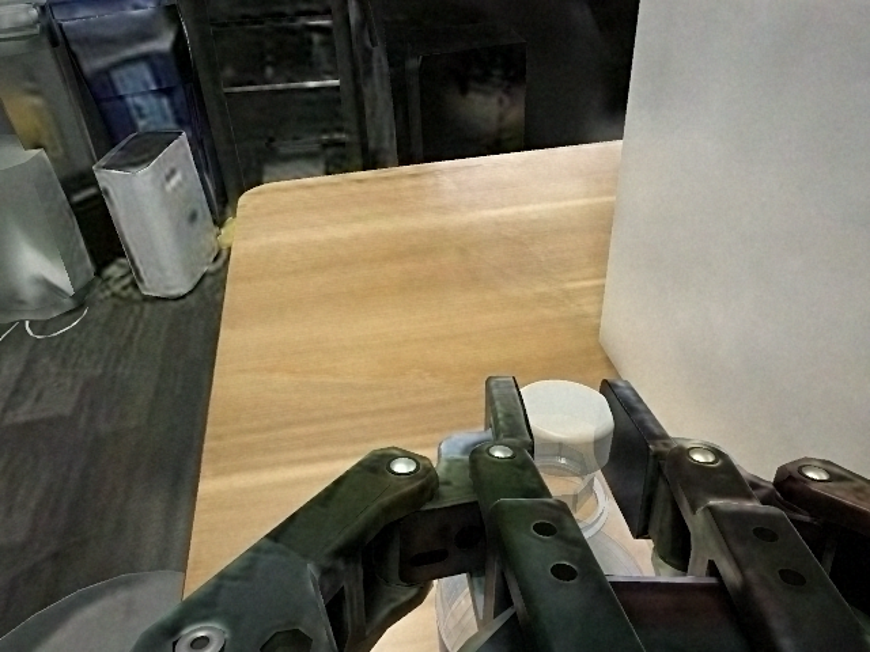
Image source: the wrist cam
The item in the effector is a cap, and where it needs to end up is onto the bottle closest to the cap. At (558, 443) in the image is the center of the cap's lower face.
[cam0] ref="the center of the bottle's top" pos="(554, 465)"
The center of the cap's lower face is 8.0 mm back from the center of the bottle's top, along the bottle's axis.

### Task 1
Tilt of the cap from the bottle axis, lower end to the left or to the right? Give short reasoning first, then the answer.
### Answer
Lower end at (558, 443)
10 mm back along its center line: (562, 410)
If it were straight, that would be at (560, 413)
The difference has a component of 1.6 px to the right
At about 4.25 px/mm, that's 1.6 / 4.25 = 0.4 mm
Its back end leans asin(0.4 / 10) = 2° that way, so its lower end points to the left
=> Left

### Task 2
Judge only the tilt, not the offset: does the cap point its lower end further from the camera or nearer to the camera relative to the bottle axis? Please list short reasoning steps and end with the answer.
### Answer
If it were straight, the cap would be seen about 44° from end-on
It's seen about 53° from end-on
Its back end leans 53 - 44 = 9° further from the camera, so its lower end points nearer to the camera
=> Nearer

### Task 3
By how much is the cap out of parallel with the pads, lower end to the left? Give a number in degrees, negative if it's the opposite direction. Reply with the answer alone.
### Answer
-1
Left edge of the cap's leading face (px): (507, 435)
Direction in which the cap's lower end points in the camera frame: [-0.02, 0.89, 0.46]
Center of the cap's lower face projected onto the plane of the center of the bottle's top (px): (556, 465)
